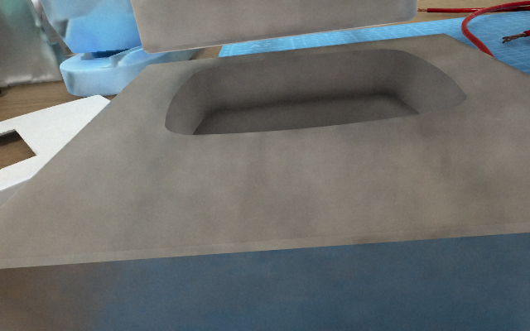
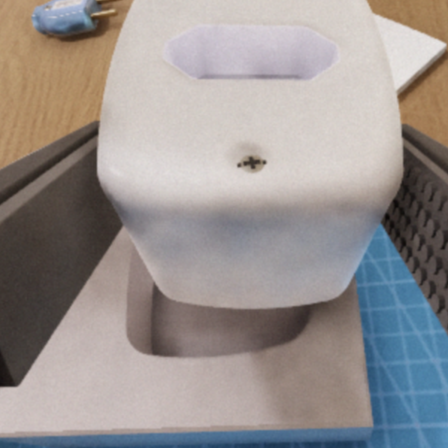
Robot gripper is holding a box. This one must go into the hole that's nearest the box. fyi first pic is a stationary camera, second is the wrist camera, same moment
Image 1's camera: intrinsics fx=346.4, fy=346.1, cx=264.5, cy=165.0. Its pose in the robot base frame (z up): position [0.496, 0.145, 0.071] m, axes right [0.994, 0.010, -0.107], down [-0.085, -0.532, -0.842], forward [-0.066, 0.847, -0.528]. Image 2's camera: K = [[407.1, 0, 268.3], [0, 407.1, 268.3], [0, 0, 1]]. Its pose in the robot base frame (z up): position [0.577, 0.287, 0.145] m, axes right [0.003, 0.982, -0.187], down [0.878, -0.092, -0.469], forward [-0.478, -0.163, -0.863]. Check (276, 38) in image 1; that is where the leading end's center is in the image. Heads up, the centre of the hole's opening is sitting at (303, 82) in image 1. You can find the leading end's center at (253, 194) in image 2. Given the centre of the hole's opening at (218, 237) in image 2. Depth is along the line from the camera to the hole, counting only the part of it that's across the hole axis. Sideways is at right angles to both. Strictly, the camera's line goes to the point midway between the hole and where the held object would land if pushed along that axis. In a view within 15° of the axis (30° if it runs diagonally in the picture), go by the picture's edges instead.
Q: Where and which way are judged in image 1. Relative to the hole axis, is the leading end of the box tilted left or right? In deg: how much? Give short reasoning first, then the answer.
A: Leading end at (276, 38)
10 mm back along its center line: (272, 5)
If it were straight, that would be at (273, 5)
The difference has a component of 0.7 px left
At about 3.17 px/mm, that's 0.7 / 3.17 = 0.2 mm
Its upper end leans asin(0.2 / 10) = 1° that way, so its leading end points right
=> 1° right
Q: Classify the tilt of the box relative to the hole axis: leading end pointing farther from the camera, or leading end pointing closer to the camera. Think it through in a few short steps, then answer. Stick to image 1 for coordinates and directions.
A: Leading end at (276, 38)
10 mm back along its center line: (272, 5)
If it were straight, that would be at (273, 5)
The difference has a component of 1.0 px farther from the camera
At about 0.46 px/mm, that's 1.0 / 0.46 = 2.2 mm
Its upper end leans asin(2.2 / 10) = 13° that way, so its leading end points closer to the camera
=> closer
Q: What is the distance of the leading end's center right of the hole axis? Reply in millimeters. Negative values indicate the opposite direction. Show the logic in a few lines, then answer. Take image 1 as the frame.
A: Leading end at (276, 38), hole at (303, 82)
Gap along the axis ≈ 11.0 mm
Pushed straight in, it lands at (279, 71)
Its miss has a component of 23.6 px left
Scale that way ≈ 3.07 px/mm
Offset = 23.6 / 3.07 = 7.7 mm
=> -7.7
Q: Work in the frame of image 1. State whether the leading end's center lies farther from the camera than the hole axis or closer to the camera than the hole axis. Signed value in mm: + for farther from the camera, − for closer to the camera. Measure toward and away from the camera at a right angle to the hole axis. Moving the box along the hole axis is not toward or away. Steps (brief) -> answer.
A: Image 1: leading end at (276, 38), hole at (303, 82)
Image 2: leading end at (253, 194), hole at (218, 237)
Let g be the gap along the axis, d the offset away from image 1's camera, and s the offset to the right in image 1
s ≈ -7.7 mm
In image 1 it looks 15.0 mm out along the axis: 0.94 g + 0.33 d + 0.01 s = 15.0
In image 2 it looks 16.0 mm across the axis (right is positive): 0.88 d - 0.48 s = 16.0
Solving: g = 11.1 mm, d = 14.0 mm
=> 14.0
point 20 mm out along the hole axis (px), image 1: (300, 13)
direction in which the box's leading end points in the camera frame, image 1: [0.12, 0.94, 0.33]
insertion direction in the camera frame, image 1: [0.11, 0.84, 0.53]
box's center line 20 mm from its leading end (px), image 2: (253, 146)
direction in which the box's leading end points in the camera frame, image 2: [-0.03, 0.49, 0.87]
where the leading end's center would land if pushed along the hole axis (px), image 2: (260, 214)
